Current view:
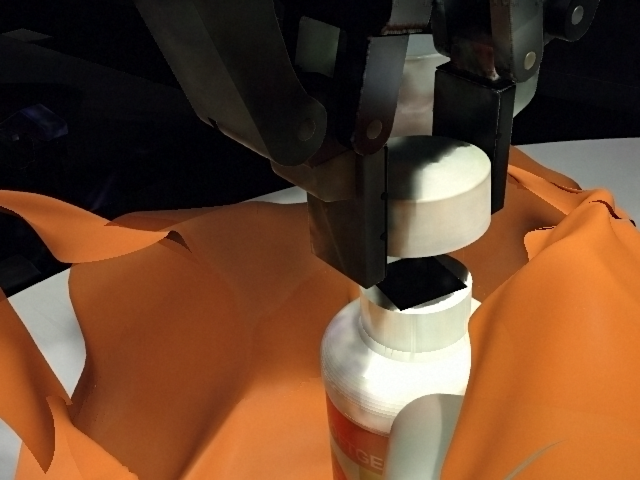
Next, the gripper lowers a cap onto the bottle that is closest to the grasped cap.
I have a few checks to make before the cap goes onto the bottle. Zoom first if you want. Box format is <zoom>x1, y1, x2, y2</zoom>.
<zoom>290, 150, 540, 400</zoom>
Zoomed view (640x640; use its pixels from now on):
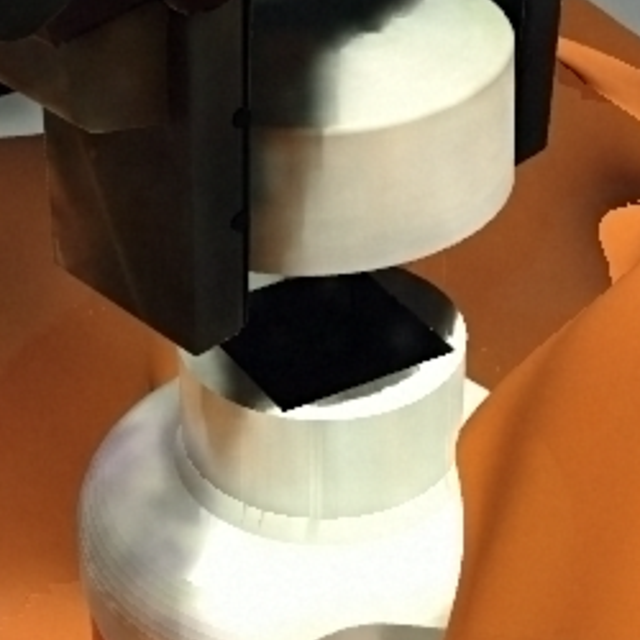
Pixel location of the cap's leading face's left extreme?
(127, 183)
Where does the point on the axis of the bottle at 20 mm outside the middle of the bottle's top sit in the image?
(319, 170)
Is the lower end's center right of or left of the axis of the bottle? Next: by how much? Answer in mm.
0.2 mm left
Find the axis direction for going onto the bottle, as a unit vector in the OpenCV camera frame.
[0.07, 0.85, 0.53]
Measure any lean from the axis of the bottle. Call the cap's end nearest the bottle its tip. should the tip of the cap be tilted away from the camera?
yes
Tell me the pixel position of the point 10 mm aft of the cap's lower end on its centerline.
(313, 86)
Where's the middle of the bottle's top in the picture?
(320, 331)
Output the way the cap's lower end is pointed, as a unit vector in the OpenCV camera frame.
[0.11, 0.86, 0.49]
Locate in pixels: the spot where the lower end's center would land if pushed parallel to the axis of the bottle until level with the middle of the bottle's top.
(318, 330)
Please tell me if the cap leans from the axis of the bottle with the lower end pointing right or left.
right
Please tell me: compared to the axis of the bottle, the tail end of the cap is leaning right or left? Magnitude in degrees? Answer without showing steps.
2° left
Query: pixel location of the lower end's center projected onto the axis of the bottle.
(319, 176)
